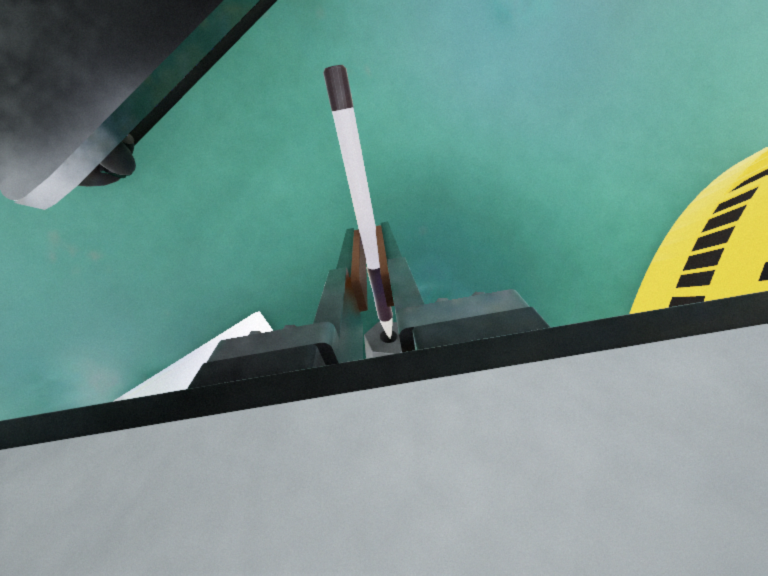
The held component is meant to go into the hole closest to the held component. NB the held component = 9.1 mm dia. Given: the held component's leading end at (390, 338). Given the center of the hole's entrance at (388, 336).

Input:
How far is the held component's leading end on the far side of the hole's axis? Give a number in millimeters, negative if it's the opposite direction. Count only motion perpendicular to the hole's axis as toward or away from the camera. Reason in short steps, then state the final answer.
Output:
Leading end at (390, 338), hole at (388, 336)
Gap along the axis ≈ 1.1 mm
Pushed straight in, it lands at (390, 340)
Its miss has a component of 3.9 px towards the camera
Scale that way ≈ 1.09 px/mm
Offset = 3.9 / 1.09 = 3.6 mm
=> -3.6
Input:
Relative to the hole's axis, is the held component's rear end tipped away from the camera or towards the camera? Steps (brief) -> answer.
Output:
Leading end at (390, 338)
50 mm back along its center line: (377, 277)
If it were straight, that would be at (389, 274)
The difference has a component of 1.7 px towards the camera
At about 0.97 px/mm, that's 1.7 / 0.97 = 1.8 mm
Its rear end leans asin(1.8 / 50) = 2° that way, so its leading end points away from the camera
=> towards
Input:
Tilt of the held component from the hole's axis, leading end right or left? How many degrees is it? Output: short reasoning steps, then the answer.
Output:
Leading end at (390, 338)
50 mm back along its center line: (377, 277)
If it were straight, that would be at (389, 274)
The difference has a component of 12.4 px left
At about 1.82 px/mm, that's 12.4 / 1.82 = 6.8 mm
Its rear end leans asin(6.8 / 50) = 8° that way, so its leading end points right
=> 8° right
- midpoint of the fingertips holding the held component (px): (370, 240)
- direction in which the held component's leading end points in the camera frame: [0.15, 0.79, 0.59]
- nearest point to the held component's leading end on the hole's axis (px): (388, 335)
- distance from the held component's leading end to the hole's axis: 3.7 mm
